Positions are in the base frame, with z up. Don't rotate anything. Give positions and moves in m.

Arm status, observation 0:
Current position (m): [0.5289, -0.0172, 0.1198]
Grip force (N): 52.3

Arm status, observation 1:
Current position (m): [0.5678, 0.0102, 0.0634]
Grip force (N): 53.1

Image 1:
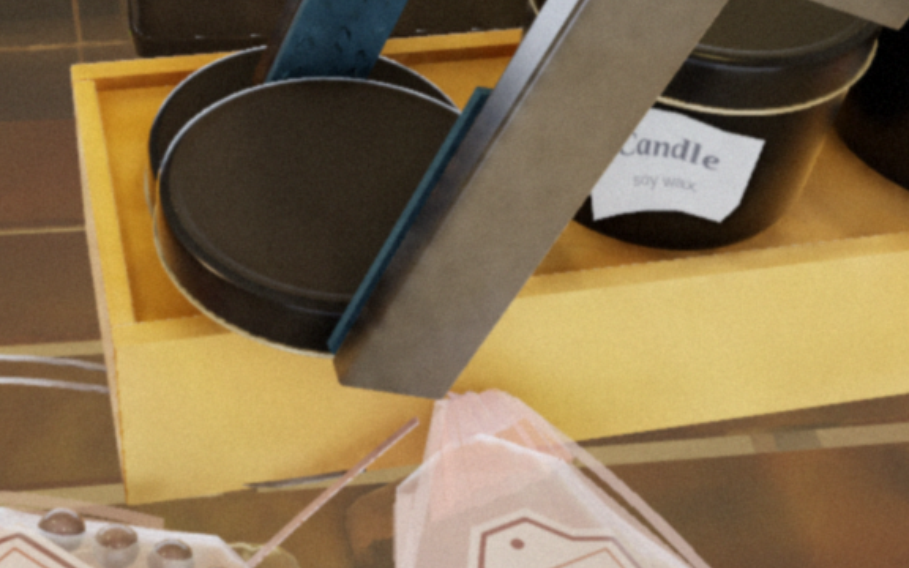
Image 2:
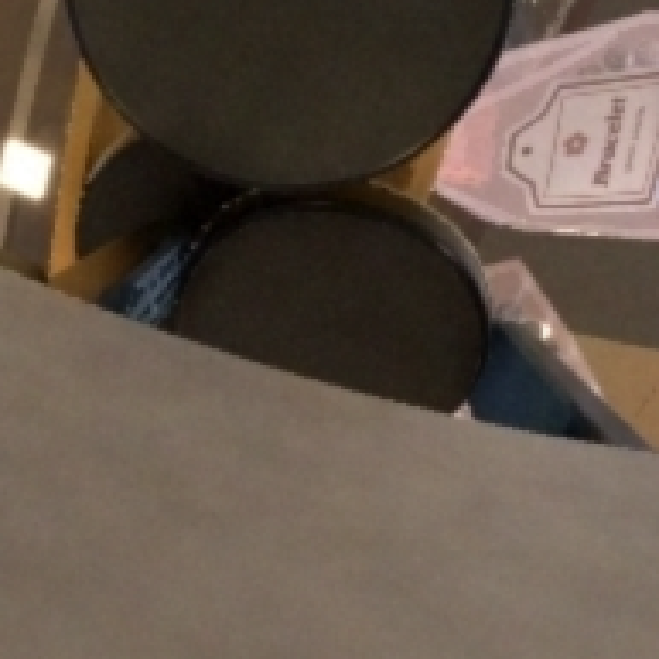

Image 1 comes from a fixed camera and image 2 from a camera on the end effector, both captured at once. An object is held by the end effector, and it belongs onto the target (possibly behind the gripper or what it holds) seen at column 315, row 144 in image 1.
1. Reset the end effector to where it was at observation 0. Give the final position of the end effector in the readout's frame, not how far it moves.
[0.5289, -0.0172, 0.1198]
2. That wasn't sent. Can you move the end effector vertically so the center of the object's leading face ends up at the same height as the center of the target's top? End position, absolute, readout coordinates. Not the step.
[0.5678, 0.0102, 0.0593]
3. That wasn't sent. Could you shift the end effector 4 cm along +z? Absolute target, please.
[0.5678, 0.0102, 0.1034]
